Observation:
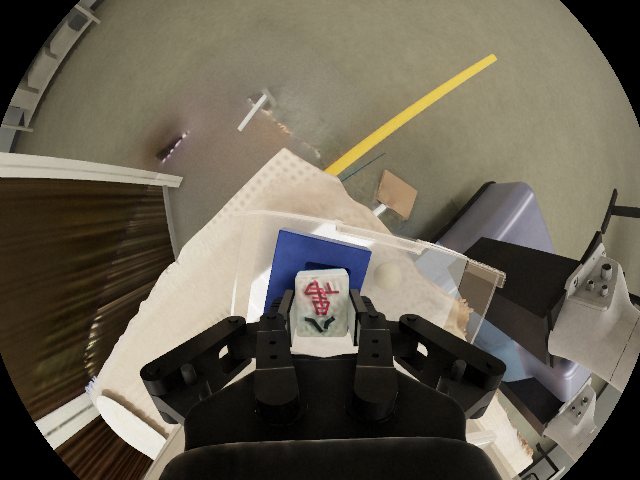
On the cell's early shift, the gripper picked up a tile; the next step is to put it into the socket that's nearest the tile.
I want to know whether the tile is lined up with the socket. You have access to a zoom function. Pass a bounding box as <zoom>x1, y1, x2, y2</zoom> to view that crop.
<zoom>230, 220, 360, 350</zoom>
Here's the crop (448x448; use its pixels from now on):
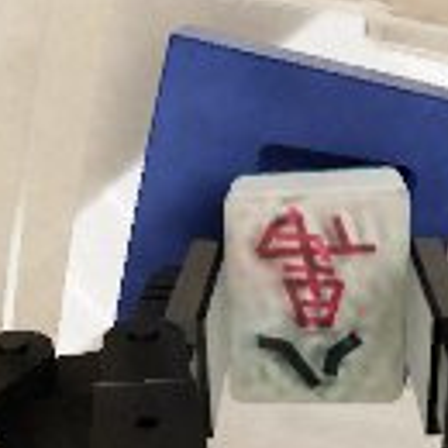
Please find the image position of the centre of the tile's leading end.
(315, 269)
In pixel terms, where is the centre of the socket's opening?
(317, 248)
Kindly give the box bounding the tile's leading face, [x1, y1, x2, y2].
[231, 164, 399, 364]
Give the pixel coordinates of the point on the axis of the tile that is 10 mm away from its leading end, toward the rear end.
(316, 285)
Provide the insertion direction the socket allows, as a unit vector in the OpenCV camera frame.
[0.00, -0.14, 0.99]
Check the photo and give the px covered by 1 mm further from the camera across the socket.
4.2
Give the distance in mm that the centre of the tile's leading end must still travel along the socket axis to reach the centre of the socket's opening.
12.2 mm
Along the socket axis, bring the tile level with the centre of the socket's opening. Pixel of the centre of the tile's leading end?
(315, 248)
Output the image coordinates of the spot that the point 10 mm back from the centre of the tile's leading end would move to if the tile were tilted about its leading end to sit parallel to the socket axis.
(316, 288)
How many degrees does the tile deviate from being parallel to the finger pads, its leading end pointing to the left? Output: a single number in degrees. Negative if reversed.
0
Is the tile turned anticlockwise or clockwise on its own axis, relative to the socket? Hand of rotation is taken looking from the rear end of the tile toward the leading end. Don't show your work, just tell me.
Anticlockwise
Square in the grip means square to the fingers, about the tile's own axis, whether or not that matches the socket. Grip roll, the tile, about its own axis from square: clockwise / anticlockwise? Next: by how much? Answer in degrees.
0°
